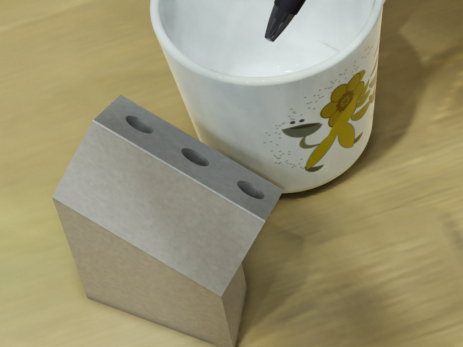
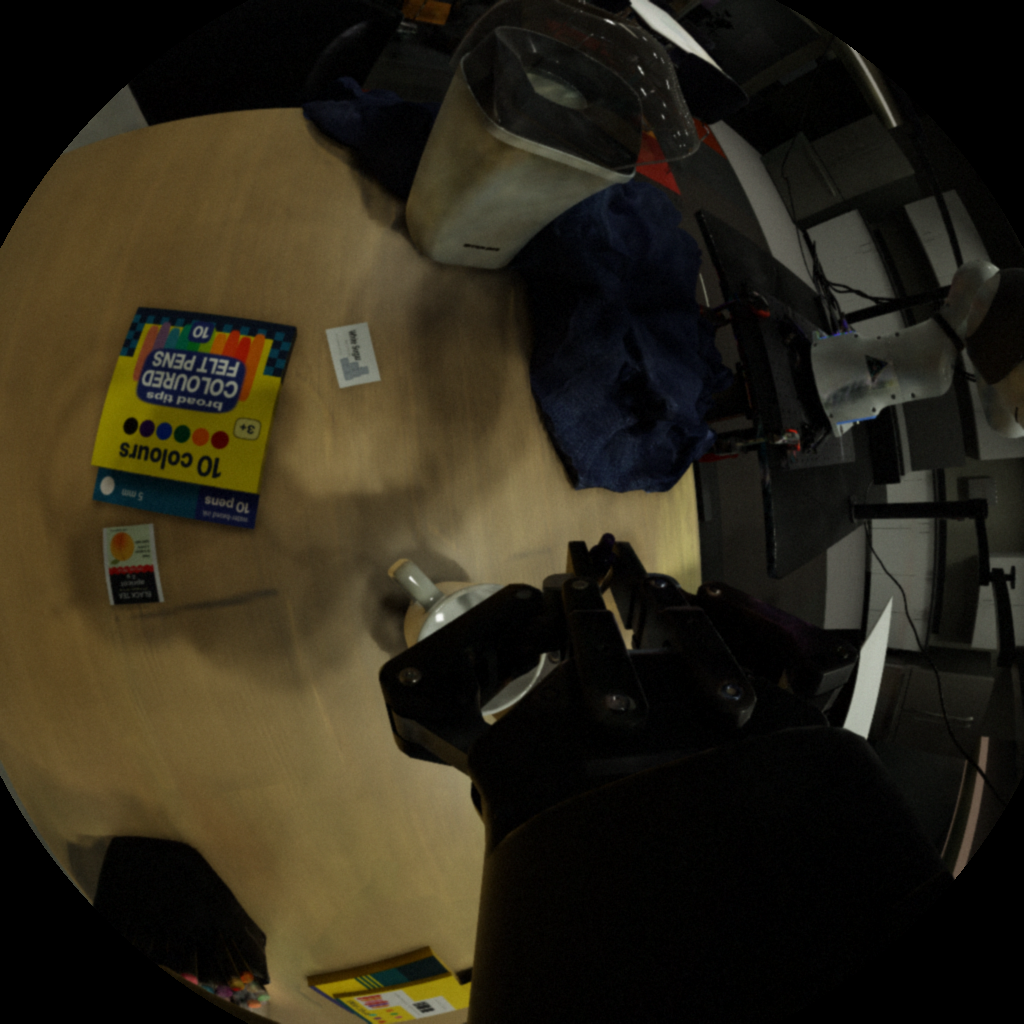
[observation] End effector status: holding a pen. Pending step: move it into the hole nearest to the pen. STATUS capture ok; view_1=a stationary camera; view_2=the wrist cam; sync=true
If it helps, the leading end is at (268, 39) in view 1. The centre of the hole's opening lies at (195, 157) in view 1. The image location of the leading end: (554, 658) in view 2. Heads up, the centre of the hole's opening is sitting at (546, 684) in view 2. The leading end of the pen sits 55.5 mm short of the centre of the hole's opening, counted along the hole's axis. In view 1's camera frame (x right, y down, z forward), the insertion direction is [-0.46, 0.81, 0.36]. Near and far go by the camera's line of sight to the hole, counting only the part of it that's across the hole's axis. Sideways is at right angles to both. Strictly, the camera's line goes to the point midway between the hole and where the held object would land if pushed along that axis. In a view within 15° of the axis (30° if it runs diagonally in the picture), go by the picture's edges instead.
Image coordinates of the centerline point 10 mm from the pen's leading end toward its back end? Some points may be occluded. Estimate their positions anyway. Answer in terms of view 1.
(280, 17)
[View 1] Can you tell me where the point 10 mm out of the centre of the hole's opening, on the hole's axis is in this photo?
(206, 136)
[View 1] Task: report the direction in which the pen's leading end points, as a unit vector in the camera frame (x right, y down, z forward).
[-0.44, 0.82, 0.38]
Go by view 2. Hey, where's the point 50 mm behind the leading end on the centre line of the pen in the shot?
(567, 631)
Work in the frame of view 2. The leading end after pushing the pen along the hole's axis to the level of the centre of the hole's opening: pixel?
(544, 680)
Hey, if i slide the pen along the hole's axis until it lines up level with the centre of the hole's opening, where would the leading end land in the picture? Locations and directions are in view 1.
(202, 158)
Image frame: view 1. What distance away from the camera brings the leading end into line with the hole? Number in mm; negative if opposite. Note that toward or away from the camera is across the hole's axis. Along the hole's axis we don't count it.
-2
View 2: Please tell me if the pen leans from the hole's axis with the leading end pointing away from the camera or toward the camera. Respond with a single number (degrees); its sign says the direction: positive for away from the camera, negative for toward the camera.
1
